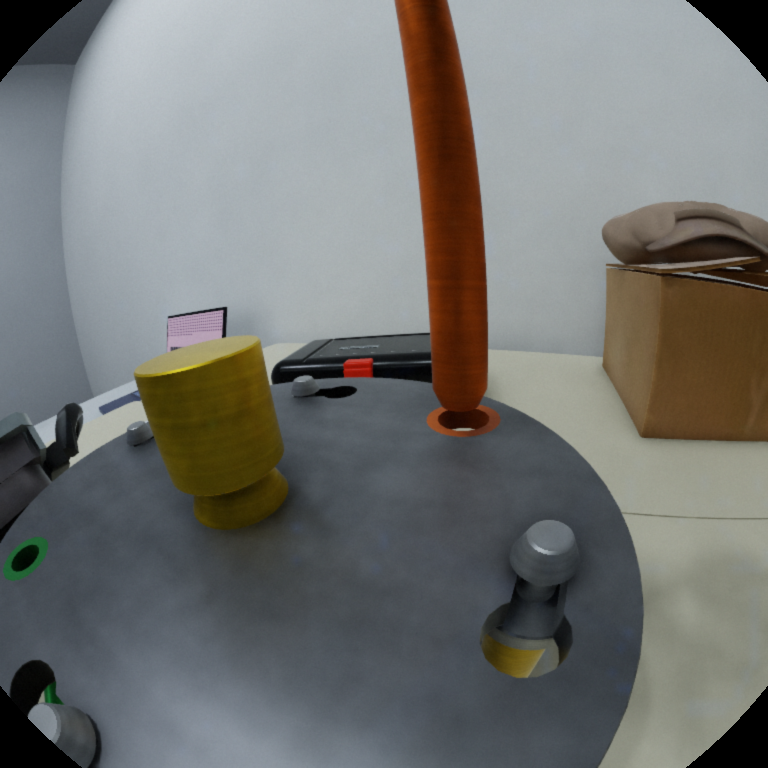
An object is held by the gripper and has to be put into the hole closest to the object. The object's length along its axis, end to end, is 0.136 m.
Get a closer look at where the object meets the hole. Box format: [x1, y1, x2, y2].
[340, 240, 670, 570]
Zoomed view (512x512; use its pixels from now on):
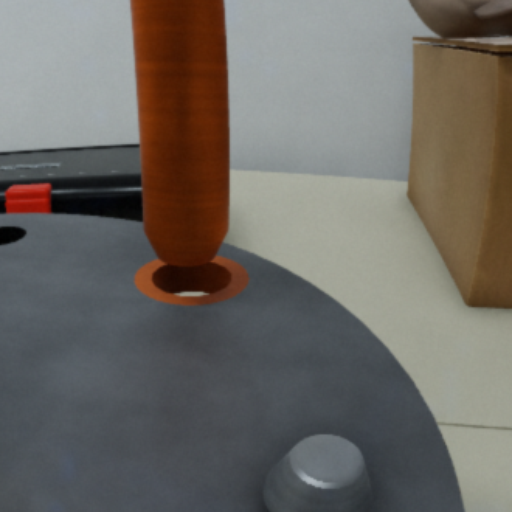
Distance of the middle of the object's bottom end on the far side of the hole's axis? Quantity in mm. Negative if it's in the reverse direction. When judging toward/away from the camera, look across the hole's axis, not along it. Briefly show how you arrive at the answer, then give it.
Leading end at [186, 253], hole at [191, 276]
Gap along the axis ≈ 6.2 mm
Pushed straight in, it lands at [186, 292]
Its miss has a component of 15.5 px to the near side
Scale that way ≈ 3.02 px/mm
Offset = 15.5 / 3.02 = 5.1 mm
=> -5.1
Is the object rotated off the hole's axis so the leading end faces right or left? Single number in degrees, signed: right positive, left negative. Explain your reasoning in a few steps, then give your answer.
Leading end at [186, 253]
30 mm back along its center line: [179, 36]
If it were straight, that would be at [176, 36]
The difference has a component of 3.2 px right
At about 7.79 px/mm, that's 3.2 / 7.79 = 0.4 mm
Its back end leans asin(0.4 / 30) = 1° that way, so its leading end points left
=> -1
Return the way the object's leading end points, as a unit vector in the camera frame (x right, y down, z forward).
[0.09, 0.94, 0.34]
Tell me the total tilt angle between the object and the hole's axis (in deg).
1°
